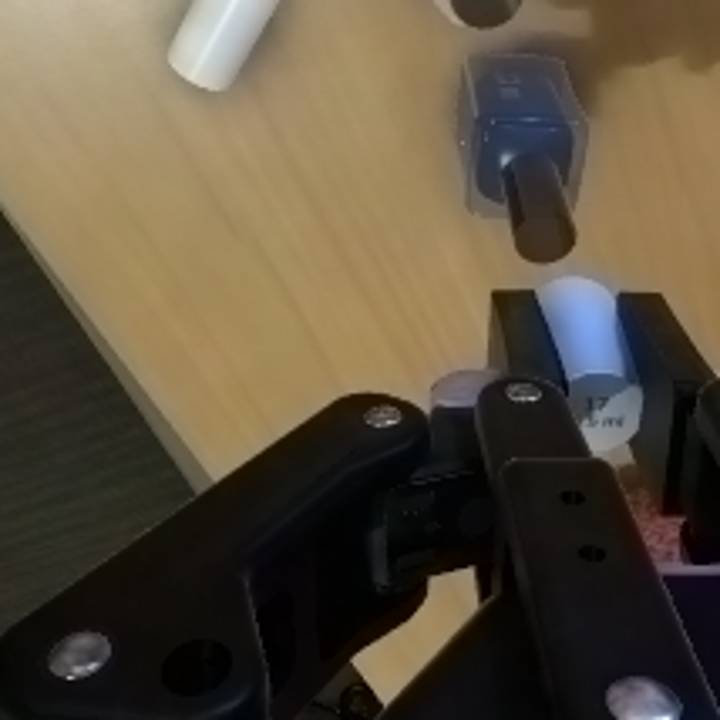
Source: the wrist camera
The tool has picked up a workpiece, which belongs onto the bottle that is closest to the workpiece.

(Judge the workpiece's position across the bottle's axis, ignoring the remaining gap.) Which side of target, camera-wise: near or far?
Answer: Near.
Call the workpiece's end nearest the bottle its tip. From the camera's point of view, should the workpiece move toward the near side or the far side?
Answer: Toward the far side.
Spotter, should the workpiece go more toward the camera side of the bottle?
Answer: No
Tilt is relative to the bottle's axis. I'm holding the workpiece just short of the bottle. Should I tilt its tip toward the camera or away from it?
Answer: Toward the camera.
